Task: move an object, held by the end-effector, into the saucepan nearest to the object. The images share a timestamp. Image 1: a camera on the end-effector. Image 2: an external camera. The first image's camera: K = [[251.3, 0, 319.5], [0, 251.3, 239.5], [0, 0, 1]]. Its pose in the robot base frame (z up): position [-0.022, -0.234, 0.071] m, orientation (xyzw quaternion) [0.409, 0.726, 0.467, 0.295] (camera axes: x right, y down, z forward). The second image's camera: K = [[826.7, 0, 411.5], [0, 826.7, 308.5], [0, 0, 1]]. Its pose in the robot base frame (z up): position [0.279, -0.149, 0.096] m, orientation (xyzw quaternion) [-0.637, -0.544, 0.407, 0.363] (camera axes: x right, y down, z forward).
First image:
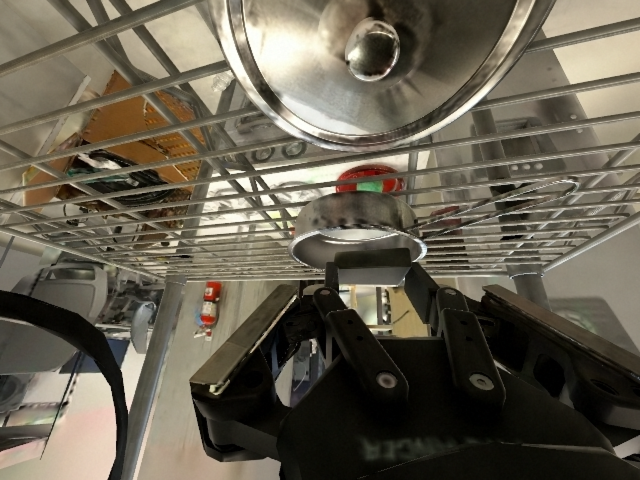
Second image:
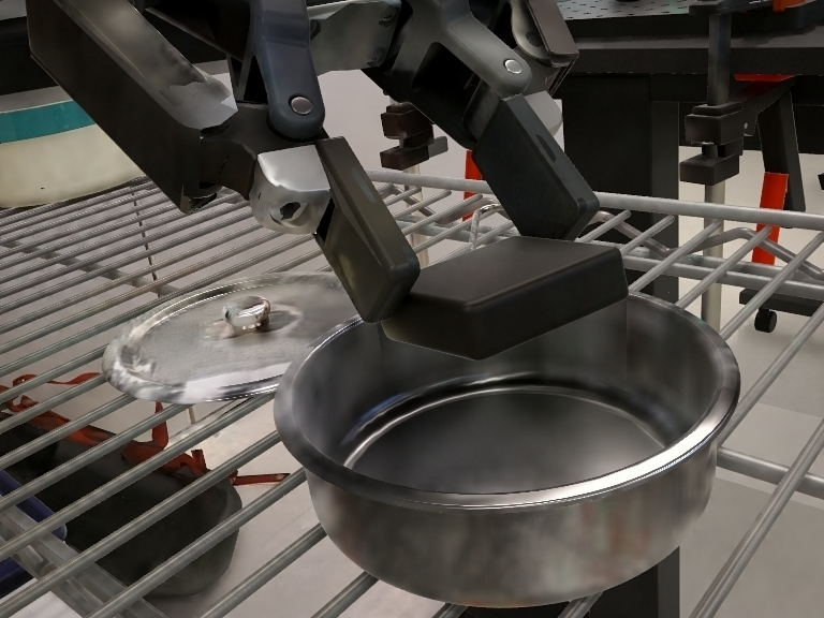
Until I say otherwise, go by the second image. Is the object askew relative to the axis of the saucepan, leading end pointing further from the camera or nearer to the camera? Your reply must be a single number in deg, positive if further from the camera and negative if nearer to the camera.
-6.2
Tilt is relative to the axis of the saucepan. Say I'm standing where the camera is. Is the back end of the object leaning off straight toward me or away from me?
Away
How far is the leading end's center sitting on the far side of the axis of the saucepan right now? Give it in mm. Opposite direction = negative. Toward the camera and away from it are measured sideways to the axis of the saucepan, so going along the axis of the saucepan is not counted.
12.7
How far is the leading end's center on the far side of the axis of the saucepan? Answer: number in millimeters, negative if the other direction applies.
12.7
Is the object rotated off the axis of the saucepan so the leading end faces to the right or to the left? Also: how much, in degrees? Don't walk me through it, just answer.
Right, 1.9 degrees
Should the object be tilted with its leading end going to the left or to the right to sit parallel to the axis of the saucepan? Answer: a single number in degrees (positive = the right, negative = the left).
-1.9
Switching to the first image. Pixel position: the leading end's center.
(370, 258)
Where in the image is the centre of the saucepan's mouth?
(354, 256)
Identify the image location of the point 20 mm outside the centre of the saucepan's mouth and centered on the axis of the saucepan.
(355, 282)
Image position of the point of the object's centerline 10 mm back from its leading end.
(372, 271)
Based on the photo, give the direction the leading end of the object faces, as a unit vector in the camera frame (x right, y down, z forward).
[0.01, -0.87, 0.48]
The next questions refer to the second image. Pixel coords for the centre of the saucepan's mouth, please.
(497, 364)
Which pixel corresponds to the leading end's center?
(507, 321)
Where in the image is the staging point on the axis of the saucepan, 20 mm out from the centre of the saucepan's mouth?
(489, 280)
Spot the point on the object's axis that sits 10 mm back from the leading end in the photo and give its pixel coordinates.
(502, 280)
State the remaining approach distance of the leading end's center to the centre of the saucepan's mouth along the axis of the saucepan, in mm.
4.1 mm
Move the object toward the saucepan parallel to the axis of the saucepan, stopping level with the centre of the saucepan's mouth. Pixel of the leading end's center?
(509, 337)
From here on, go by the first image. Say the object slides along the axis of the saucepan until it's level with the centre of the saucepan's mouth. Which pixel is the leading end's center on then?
(370, 252)
